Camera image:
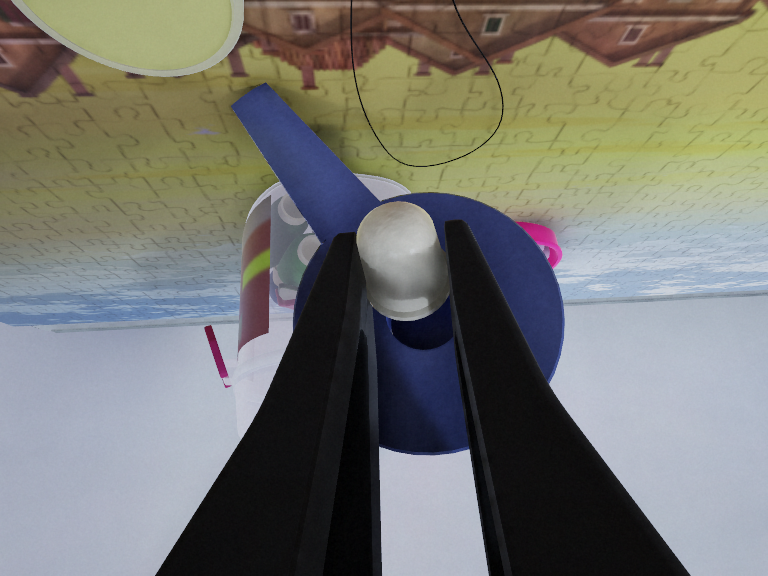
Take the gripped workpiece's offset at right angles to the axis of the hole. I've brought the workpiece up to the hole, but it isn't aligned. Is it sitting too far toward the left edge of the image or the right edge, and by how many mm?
The left edge, 1.6 mm
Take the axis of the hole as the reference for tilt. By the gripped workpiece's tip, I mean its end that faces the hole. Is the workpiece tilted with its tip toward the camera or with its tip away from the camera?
It's tilted 6.9° with its tip toward the camera.
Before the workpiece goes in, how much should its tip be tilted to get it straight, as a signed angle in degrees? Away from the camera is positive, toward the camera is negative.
+6.9°
